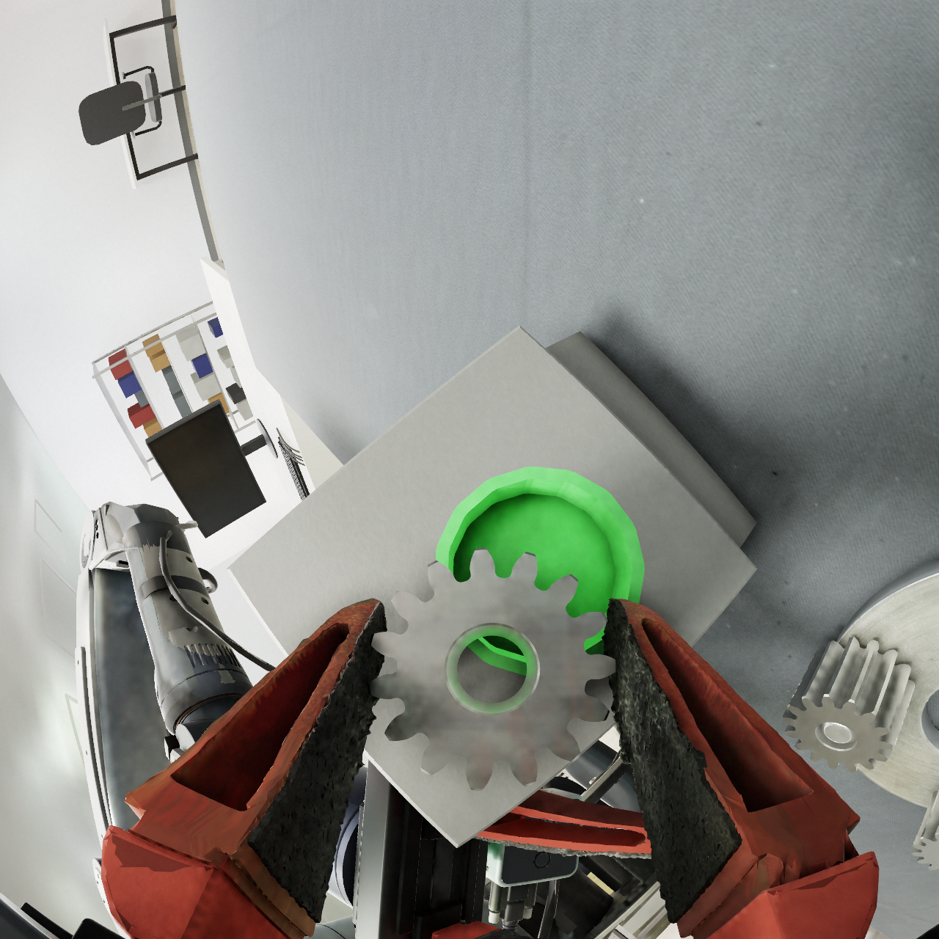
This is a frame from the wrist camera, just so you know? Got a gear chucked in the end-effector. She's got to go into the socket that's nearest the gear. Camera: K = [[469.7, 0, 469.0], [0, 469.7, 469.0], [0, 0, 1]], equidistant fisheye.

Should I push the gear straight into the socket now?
No. Swing the gear's rear end 8 degrees toward the bottom of the picture, pivoting on its leading end. Shift the gear 11.6 mm right and 22.2 mm toward the top of the picture. Then guide it straight in.
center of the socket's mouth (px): [541, 569]
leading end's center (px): [491, 669]
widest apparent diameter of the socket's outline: 185 px
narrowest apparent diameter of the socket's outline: 183 px
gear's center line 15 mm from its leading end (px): [492, 669]
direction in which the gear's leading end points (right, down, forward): [0.05, 0.41, 0.91]

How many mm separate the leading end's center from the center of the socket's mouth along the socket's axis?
Hard to tell when looking along the axis: about 0 to 7 mm. A side view would help.
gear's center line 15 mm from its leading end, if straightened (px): [492, 680]
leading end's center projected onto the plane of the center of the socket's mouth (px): [491, 666]
